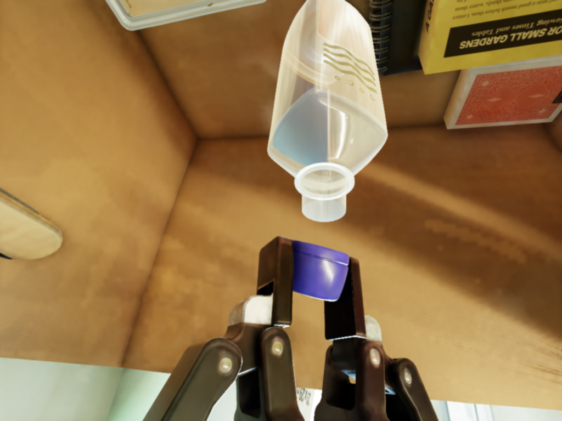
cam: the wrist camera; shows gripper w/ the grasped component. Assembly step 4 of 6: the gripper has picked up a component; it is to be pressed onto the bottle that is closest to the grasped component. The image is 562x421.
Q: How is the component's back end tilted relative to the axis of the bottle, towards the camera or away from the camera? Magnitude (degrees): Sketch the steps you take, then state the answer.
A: If it were straight, the component would be seen about 66° from end-on
It's seen about 87° from end-on
Its back end leans 87 - 66 = 21° away from the camera, so its leading end points towards the camera
=> 21° away
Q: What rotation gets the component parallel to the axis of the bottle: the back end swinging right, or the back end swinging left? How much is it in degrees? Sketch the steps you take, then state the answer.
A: Leading end at (318,247)
20 mm back along its center line: (308,288)
If it were straight, that would be at (318,288)
The difference has a component of 9.8 px left
At about 2.18 px/mm, that's 9.8 / 2.18 = 4.5 mm
Its back end leans asin(4.5 / 20) = 13° that way, so its leading end points right
=> 13° right
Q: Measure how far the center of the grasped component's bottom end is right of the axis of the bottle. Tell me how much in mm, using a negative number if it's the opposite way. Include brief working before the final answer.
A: Leading end at (318,247), bottle at (323,211)
Gap along the axis ≈ 20.6 mm
Pushed straight on, it lands at (319,211)
Its miss has a component of 4.3 px left
Scale that way ≈ 1.92 px/mm
Offset = 4.3 / 1.92 = 2.2 mm
=> -2.2
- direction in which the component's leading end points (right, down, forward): [0.26, -0.95, 0.15]
